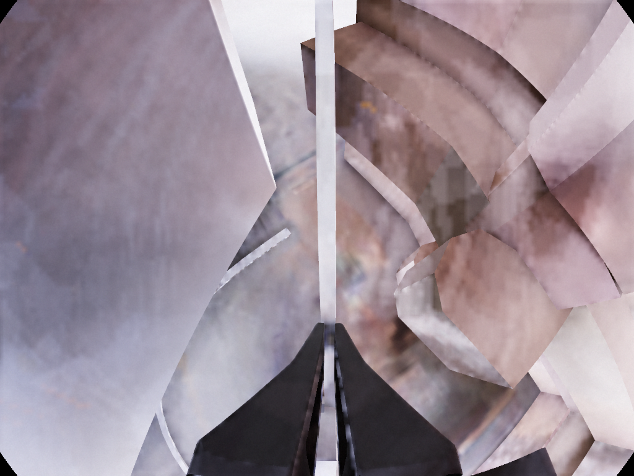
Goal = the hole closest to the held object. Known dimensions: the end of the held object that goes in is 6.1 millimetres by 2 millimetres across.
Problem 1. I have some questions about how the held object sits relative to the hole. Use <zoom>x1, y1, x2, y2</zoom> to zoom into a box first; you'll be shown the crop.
<zoom>280, 340, 380, 440</zoom>
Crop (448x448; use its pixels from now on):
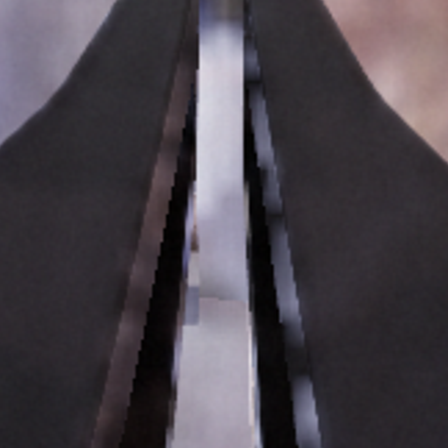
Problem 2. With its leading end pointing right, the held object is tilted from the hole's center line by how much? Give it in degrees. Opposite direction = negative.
+1
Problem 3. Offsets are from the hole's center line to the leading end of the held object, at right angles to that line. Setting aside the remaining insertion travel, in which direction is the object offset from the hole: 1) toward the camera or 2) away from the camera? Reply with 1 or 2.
1
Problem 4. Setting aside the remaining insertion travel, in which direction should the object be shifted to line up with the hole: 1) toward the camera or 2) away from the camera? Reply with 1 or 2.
2
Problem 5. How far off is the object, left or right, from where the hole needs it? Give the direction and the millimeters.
9.2 mm right
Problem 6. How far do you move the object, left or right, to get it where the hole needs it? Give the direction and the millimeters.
9.2 mm left
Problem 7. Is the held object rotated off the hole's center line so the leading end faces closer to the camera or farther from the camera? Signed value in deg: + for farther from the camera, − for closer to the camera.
+13
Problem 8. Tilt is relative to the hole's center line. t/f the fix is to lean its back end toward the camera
false
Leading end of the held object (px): [225, 293]
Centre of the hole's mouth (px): [151, 304]
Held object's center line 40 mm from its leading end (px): [227, 82]
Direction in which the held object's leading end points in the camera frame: [0.03, 0.94, 0.34]
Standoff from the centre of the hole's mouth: 2.6 mm
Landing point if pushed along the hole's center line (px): [224, 307]
